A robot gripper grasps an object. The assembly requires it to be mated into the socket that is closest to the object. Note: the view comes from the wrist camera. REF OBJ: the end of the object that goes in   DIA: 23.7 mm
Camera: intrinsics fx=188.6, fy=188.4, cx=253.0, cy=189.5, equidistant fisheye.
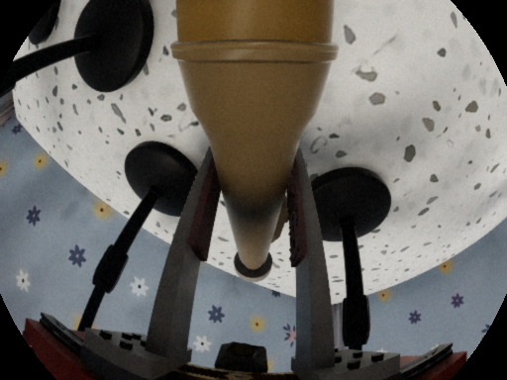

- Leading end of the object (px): (253, 260)
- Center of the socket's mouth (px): (253, 260)
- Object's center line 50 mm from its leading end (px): (253, 243)
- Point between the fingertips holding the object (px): (255, 161)
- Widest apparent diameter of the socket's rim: 22 px
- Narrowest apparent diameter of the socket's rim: 19 px
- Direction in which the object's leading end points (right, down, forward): [-0.01, 0.63, 0.78]
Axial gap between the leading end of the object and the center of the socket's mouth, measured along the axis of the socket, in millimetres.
Unclear at this size: roughly 0 to 11 mm. A closer look would help.
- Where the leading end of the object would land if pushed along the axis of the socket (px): (253, 261)
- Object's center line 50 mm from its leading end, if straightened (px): (253, 236)
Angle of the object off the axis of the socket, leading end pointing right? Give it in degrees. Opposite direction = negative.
0
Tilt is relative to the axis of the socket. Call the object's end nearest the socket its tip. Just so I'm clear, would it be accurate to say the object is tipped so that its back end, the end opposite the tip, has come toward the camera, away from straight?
Yes
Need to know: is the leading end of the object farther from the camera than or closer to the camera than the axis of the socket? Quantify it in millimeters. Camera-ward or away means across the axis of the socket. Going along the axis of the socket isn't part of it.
Closer, 1 mm
